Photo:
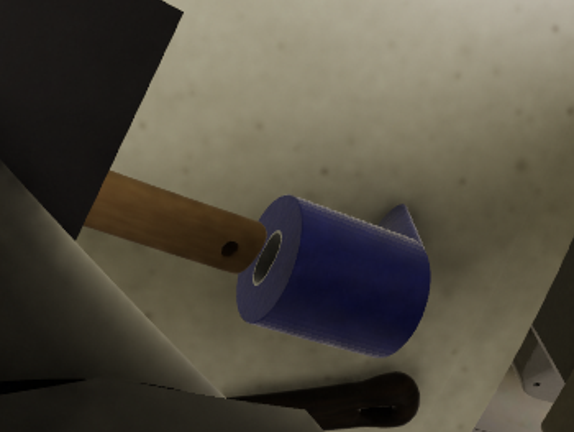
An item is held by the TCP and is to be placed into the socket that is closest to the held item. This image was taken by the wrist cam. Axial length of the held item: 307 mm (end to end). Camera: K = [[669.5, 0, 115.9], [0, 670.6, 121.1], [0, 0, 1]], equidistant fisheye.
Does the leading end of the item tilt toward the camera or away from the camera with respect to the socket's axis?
away
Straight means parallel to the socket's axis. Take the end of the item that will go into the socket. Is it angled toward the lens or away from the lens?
Away from the lens
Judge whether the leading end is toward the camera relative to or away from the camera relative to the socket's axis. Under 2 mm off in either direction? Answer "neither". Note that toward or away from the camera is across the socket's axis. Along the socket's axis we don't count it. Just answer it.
toward
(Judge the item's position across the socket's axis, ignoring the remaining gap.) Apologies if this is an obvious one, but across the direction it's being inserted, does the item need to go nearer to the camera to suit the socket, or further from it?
further
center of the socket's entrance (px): (266, 258)
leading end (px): (254, 250)
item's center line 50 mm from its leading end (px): (139, 213)
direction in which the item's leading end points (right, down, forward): [0.83, 0.34, 0.44]
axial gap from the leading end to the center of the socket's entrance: 13.2 mm
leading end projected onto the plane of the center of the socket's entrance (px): (287, 261)
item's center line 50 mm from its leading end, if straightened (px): (122, 205)
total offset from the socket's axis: 18.6 mm
